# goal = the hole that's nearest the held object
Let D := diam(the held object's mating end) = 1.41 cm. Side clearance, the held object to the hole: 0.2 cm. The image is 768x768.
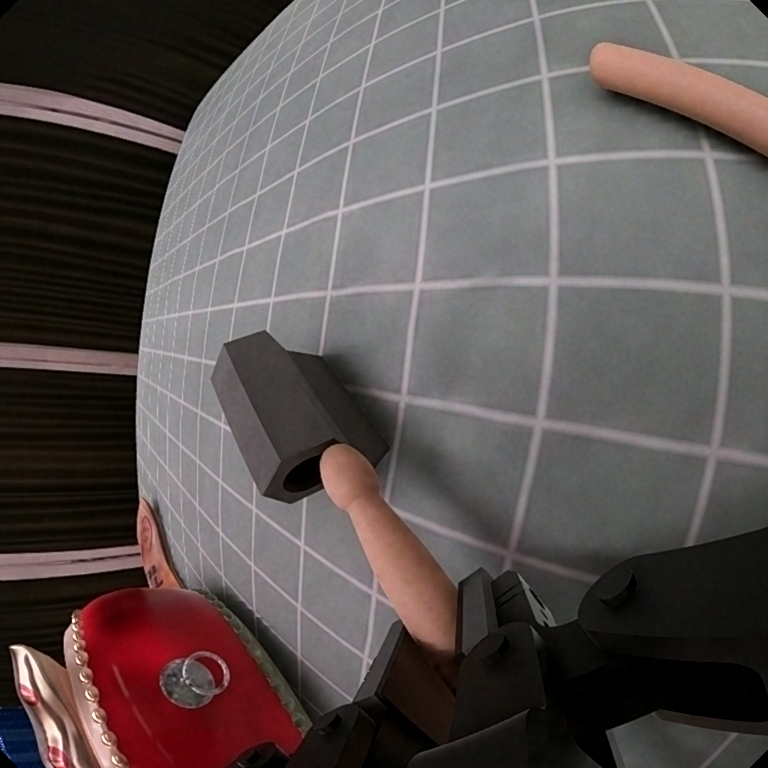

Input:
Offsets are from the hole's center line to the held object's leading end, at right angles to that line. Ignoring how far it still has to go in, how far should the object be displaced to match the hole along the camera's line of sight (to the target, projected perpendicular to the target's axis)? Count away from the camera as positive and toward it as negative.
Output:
+8.1 mm
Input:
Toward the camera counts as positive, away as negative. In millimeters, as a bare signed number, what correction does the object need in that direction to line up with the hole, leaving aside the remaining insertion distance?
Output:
-8.1
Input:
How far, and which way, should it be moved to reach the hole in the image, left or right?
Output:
9.2 mm left
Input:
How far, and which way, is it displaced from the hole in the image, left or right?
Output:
9.2 mm right
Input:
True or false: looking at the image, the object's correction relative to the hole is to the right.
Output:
False
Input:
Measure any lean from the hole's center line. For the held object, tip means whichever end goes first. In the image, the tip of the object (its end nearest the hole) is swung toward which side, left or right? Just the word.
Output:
right
